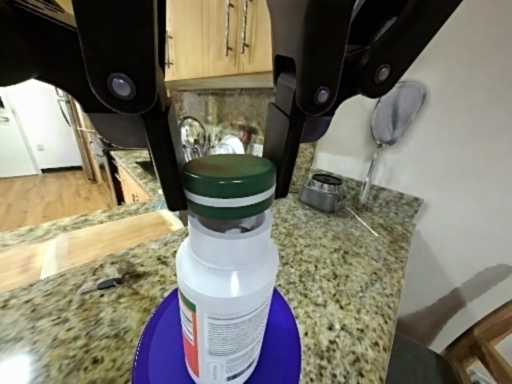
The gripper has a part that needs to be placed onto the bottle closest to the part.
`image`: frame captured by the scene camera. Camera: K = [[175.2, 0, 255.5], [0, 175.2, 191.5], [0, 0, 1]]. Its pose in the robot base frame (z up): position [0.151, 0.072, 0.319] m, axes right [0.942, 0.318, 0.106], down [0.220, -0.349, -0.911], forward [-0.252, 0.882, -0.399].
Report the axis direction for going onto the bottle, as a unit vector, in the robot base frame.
[0.00, 0.00, -1.00]

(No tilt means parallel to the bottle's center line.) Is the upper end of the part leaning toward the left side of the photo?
Yes

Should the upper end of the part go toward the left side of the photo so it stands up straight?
No

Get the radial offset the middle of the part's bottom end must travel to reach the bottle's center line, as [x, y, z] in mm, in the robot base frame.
[1.4, -1.3, 0.0]

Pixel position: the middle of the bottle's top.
(232, 212)

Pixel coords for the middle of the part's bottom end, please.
(231, 195)

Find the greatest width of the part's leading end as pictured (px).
89

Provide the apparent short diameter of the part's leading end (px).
39

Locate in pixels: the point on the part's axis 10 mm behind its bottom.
(230, 174)

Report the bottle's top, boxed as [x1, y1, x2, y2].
[187, 195, 273, 239]

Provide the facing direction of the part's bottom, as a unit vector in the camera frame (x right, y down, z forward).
[-0.02, 0.91, 0.42]

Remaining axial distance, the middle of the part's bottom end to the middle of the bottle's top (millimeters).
7.6 mm

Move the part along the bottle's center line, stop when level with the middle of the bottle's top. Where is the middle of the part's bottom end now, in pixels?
(230, 210)

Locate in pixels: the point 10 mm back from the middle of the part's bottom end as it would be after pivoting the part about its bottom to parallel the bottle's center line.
(232, 174)
